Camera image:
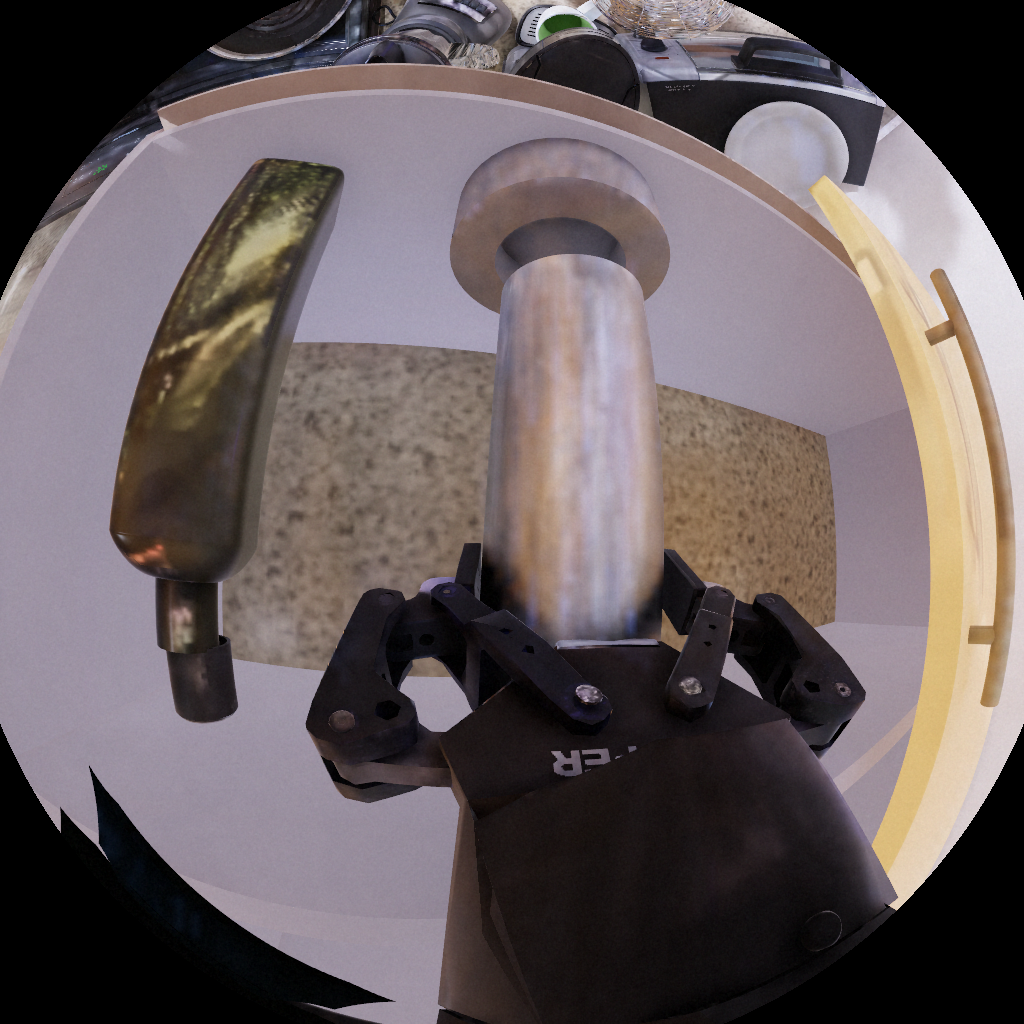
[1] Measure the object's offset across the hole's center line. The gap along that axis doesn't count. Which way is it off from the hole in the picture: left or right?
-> Right
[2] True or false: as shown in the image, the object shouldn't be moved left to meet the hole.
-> False
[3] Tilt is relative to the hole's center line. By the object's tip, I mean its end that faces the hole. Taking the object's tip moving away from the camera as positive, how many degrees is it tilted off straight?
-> -4°
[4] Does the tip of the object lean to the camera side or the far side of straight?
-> It leans to the camera side, by 4°.
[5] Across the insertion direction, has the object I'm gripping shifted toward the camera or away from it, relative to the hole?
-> It has shifted toward the camera.
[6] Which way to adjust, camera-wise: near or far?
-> Far.
